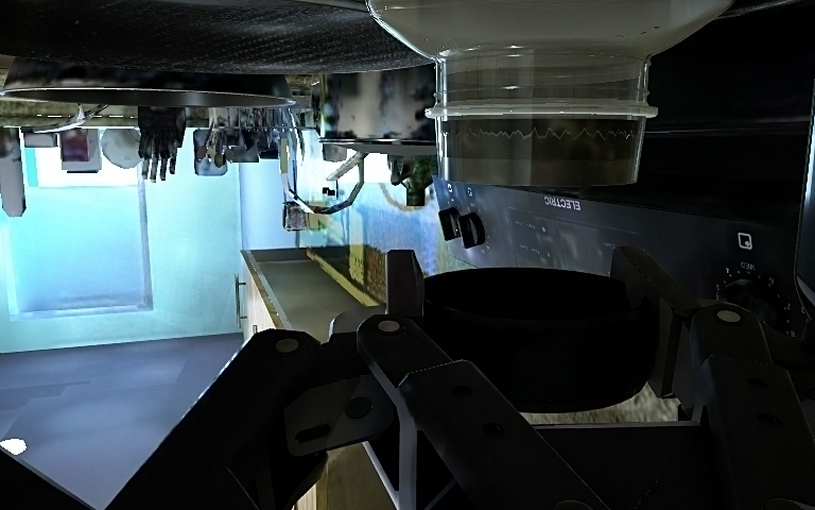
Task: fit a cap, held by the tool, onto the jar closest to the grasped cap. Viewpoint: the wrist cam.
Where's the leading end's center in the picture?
(527, 289)

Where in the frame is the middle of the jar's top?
(535, 179)

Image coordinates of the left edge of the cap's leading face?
(412, 284)

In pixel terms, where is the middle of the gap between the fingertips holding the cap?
(511, 280)

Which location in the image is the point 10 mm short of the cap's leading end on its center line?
(526, 330)

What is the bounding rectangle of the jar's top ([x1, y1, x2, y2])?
[439, 174, 636, 186]

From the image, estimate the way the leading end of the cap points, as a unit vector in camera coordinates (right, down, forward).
[0.00, -0.98, -0.17]

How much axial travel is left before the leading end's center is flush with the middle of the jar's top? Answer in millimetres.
25 mm

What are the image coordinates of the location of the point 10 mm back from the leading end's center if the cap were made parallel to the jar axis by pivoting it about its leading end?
(526, 330)

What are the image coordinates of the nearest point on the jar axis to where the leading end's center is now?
(531, 274)

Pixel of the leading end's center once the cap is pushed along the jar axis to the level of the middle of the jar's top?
(531, 183)

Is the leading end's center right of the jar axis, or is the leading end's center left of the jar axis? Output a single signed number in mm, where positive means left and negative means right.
+1

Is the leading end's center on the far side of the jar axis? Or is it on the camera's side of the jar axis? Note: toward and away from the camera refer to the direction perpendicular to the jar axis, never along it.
Camera's side

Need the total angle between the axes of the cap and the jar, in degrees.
0
